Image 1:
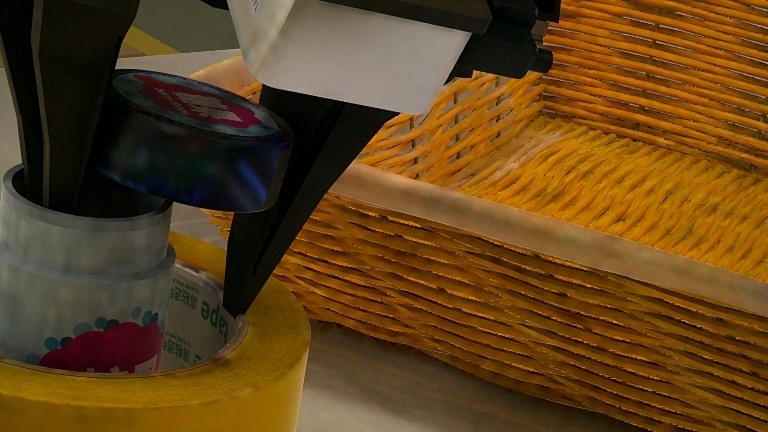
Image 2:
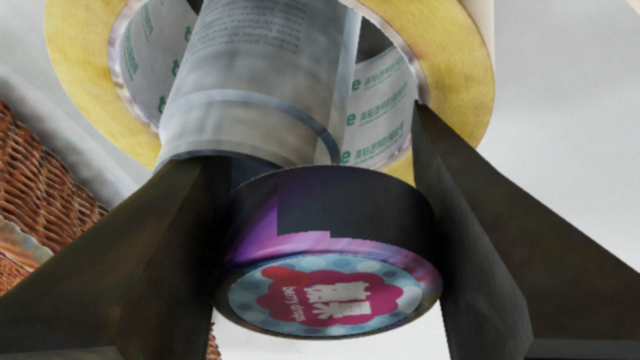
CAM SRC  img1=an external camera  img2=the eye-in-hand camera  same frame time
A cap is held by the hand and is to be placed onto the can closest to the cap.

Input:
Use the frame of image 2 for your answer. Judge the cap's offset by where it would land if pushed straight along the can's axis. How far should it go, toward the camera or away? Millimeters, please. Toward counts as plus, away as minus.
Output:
-4 mm
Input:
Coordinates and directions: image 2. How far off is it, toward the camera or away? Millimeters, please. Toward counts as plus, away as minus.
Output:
+4 mm
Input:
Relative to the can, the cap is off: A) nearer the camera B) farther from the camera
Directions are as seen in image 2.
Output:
A
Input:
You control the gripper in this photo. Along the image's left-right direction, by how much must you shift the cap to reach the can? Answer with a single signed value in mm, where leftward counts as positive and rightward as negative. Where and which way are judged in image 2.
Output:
+20 mm
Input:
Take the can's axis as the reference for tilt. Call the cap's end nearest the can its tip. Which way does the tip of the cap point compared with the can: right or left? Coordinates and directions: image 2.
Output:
Left
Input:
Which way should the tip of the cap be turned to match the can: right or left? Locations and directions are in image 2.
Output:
Right
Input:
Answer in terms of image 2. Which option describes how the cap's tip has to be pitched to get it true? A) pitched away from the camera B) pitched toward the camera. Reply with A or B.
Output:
B
